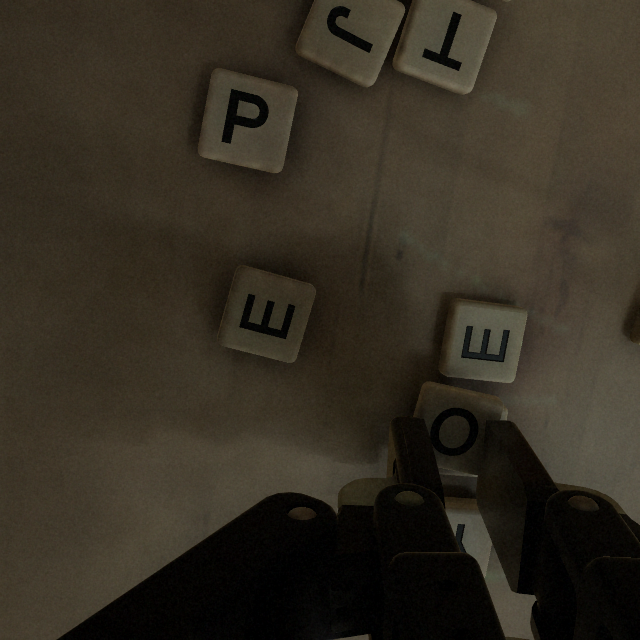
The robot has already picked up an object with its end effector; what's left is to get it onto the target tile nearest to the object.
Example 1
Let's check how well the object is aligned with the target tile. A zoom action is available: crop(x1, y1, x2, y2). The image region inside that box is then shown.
crop(280, 280, 550, 550)
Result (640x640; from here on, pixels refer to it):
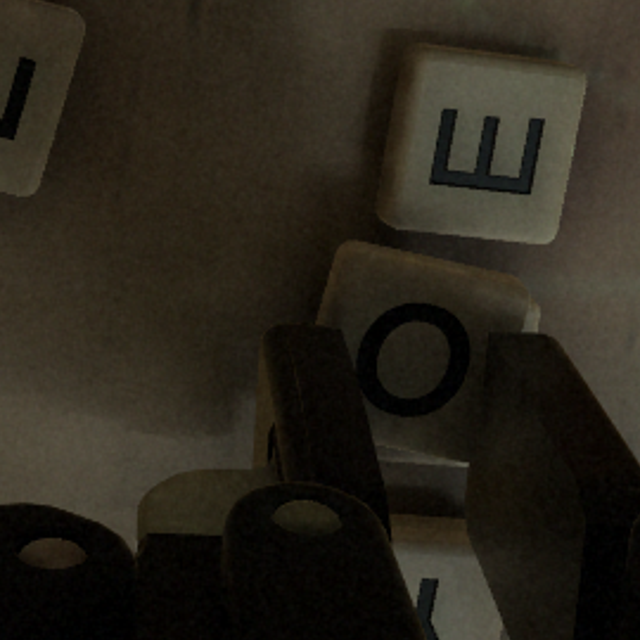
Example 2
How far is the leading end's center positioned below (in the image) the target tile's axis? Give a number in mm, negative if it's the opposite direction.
-6.8
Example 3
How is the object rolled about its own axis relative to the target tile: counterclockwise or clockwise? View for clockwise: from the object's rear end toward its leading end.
Clockwise
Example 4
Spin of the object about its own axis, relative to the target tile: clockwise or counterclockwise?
Clockwise
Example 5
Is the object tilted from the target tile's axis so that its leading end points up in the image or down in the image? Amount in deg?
4° up
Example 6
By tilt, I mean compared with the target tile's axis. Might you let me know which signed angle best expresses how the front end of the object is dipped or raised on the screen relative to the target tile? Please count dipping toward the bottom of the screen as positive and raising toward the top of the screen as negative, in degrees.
-4°
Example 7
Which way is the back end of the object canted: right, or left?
It's canted left.
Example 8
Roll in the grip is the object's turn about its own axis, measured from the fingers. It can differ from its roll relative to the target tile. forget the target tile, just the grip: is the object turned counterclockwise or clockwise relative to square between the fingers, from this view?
clockwise
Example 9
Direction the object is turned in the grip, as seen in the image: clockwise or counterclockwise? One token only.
clockwise
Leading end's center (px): [406, 344]
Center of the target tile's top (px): [444, 381]
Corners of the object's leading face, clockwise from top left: [339, 235], [525, 276], [469, 450], [288, 411]
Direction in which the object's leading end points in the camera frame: [-0.04, -0.25, 0.97]
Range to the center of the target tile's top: 18.4 cm
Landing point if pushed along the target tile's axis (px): [382, 322]
